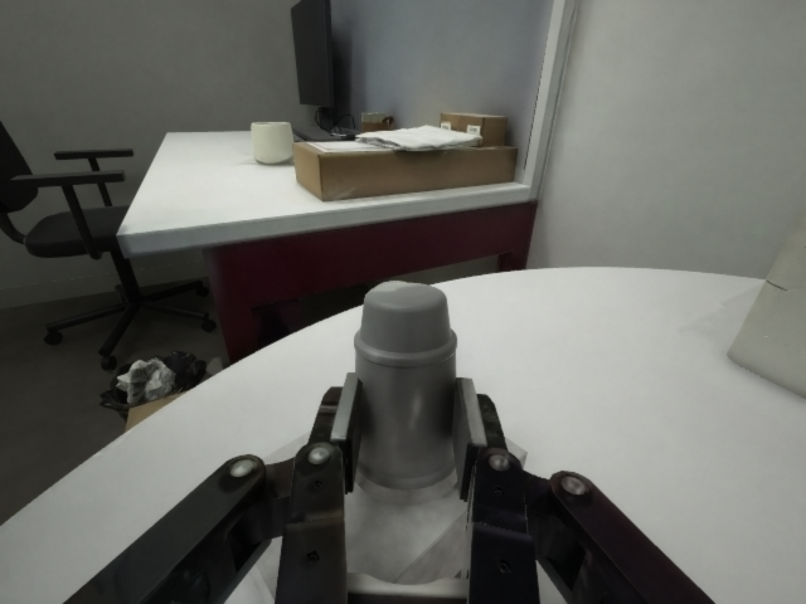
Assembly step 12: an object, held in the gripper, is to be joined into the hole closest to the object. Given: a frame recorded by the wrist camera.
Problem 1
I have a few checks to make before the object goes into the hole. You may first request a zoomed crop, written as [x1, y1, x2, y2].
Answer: [160, 174, 590, 604]
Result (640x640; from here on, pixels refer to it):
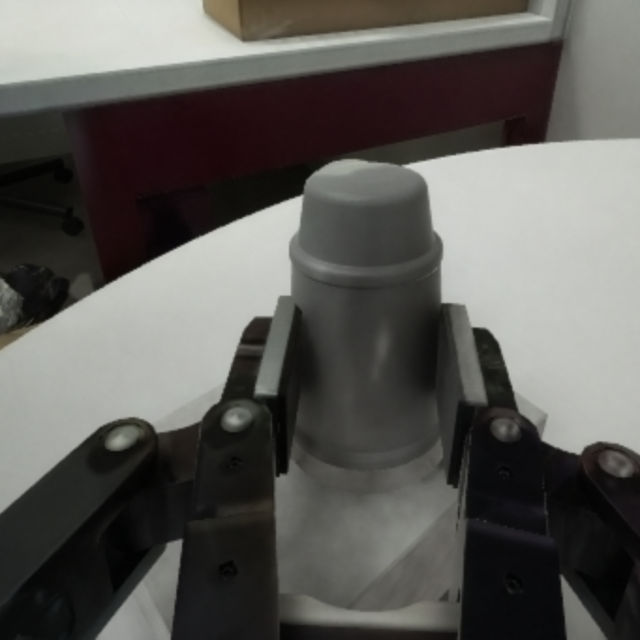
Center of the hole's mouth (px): [365, 411]
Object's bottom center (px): [366, 410]
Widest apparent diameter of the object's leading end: 163 px
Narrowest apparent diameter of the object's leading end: 115 px
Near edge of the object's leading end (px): [363, 475]
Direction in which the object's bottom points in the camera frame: [-0.01, 0.94, 0.33]
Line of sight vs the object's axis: 49°
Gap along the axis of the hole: 5.5 mm
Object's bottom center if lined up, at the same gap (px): [366, 398]
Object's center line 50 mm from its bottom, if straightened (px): [370, 263]
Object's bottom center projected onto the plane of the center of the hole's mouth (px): [365, 423]
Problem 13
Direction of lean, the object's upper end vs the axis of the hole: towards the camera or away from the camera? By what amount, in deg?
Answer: Away, 9°
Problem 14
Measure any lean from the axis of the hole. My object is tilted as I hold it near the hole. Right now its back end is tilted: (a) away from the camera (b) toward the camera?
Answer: a
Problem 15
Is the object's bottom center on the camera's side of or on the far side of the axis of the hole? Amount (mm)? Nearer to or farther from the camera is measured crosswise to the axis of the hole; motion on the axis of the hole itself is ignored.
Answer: Camera's side, 4.2 mm
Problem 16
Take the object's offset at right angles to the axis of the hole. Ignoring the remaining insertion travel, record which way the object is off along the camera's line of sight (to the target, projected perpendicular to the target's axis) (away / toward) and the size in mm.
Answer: Toward, 4.2 mm
